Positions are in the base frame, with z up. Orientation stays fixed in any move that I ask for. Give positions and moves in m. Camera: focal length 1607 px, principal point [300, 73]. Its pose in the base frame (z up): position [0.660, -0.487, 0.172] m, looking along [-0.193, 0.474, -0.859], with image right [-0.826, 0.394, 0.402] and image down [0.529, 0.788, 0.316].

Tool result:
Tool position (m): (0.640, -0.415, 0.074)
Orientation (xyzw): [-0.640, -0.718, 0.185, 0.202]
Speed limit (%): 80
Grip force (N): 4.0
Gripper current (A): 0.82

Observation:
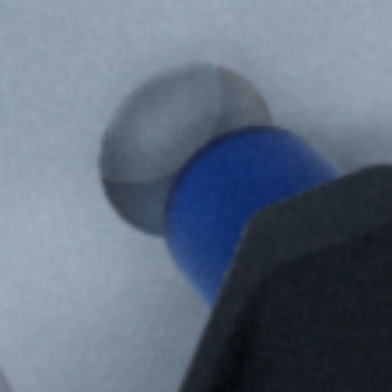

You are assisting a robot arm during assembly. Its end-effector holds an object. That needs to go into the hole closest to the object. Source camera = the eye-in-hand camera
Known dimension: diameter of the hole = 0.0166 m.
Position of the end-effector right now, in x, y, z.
(0.640, -0.415, 0.074)
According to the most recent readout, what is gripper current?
0.82 A
